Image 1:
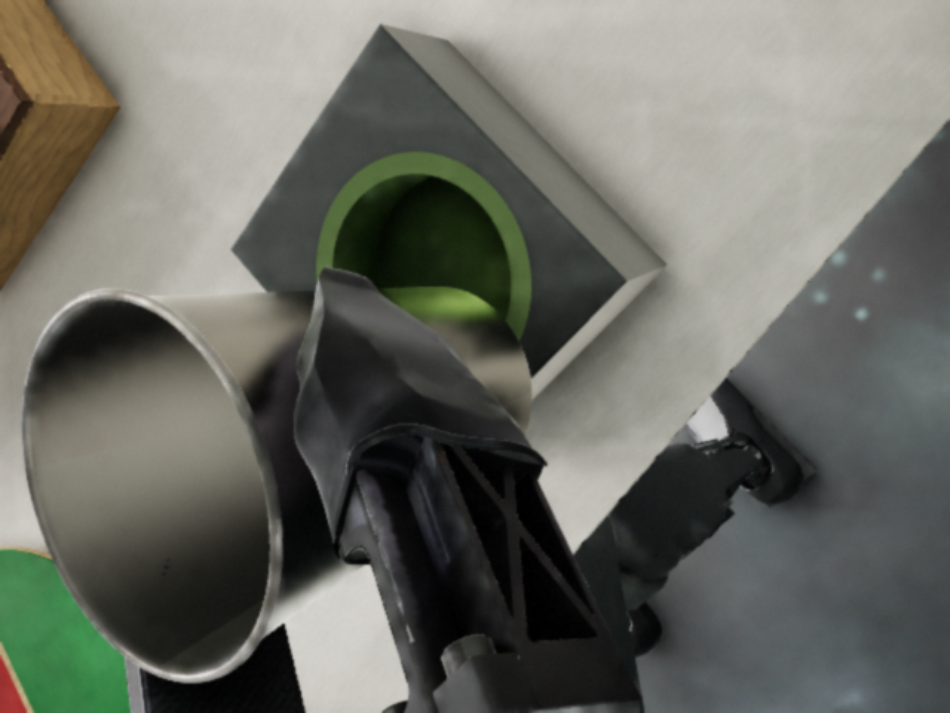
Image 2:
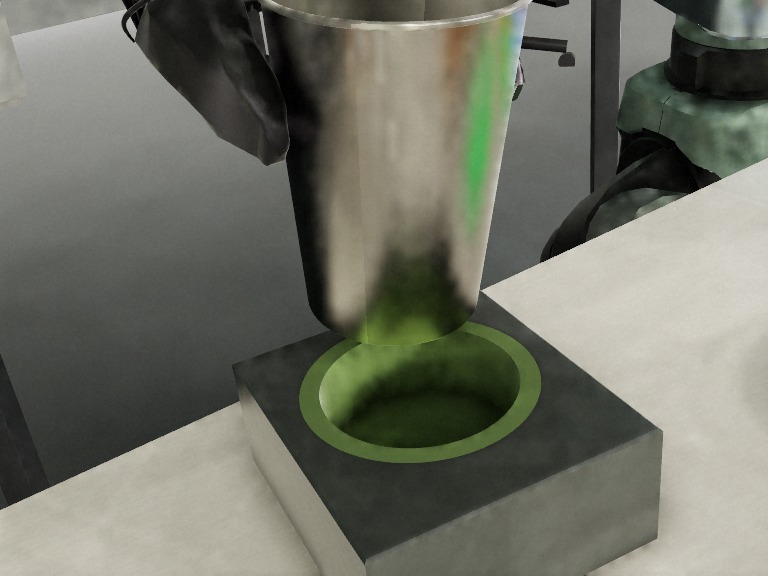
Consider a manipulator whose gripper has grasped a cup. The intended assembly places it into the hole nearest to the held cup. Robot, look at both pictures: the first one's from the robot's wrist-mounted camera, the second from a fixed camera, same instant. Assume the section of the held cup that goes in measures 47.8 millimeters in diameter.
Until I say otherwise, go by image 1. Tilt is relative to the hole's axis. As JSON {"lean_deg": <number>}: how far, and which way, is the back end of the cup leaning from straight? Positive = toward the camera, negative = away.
{"lean_deg": -6}

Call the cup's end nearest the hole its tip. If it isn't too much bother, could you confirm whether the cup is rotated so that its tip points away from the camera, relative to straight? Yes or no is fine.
No

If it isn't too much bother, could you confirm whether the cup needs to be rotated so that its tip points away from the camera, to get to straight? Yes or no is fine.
Yes

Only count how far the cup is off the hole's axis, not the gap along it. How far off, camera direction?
5.1 mm too close to the camera.

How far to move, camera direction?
5.1 mm away from the camera.

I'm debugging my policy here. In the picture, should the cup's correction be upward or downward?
Upward

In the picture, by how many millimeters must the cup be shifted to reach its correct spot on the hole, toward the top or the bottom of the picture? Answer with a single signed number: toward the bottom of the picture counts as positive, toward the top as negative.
-25.3 mm

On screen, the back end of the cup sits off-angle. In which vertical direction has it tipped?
Up

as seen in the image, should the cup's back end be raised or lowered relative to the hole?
it should be lowered.
